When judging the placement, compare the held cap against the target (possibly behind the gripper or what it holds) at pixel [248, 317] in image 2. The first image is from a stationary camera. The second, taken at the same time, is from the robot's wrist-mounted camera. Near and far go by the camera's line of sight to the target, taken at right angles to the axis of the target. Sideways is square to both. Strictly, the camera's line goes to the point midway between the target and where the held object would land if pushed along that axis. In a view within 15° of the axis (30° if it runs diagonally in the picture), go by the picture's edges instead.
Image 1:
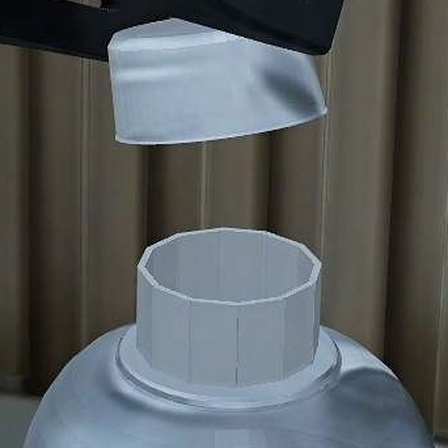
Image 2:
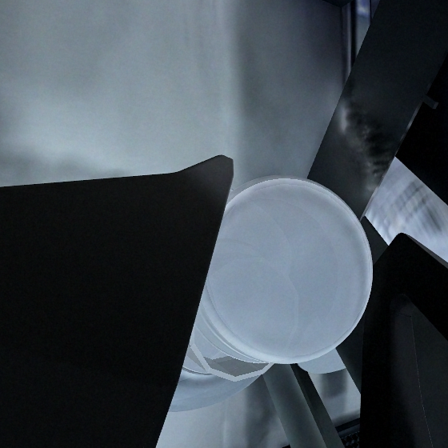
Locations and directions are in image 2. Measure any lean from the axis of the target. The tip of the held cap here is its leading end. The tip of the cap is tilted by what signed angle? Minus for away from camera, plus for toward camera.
-15°
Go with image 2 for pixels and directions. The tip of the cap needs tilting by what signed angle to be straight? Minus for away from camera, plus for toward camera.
+15°
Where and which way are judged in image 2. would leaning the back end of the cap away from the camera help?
yes
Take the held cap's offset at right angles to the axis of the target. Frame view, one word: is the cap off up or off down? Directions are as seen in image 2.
up
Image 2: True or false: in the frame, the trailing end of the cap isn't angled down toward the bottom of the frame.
True
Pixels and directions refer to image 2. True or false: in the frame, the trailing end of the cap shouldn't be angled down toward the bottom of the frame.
False
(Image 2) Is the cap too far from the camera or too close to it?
Too close to the camera, by 12 mm.
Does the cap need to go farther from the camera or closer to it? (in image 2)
Farther from the camera, by 12 mm.
